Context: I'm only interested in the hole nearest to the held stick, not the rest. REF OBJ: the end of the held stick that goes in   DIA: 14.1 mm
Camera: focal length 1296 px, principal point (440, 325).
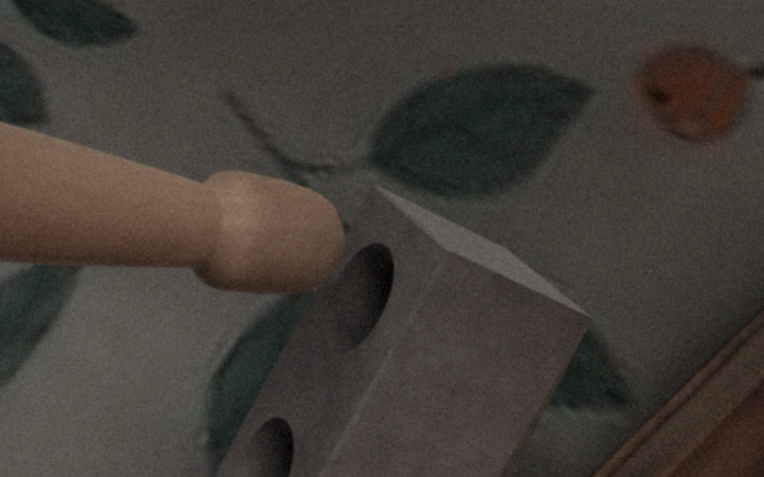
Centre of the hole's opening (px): (358, 297)
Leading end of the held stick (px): (338, 247)
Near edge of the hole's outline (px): (384, 309)
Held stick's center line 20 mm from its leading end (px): (197, 223)
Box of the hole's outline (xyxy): [324, 243, 393, 353]
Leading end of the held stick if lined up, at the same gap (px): (321, 281)
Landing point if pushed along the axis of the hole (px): (374, 263)
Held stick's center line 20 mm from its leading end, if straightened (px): (194, 182)
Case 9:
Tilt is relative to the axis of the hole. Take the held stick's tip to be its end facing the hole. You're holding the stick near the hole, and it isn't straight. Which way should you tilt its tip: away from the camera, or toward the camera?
toward
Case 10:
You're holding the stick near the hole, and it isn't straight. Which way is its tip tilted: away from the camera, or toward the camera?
away
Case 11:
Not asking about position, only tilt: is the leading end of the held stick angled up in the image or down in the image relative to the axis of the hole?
Up
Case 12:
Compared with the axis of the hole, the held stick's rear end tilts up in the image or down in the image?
Down
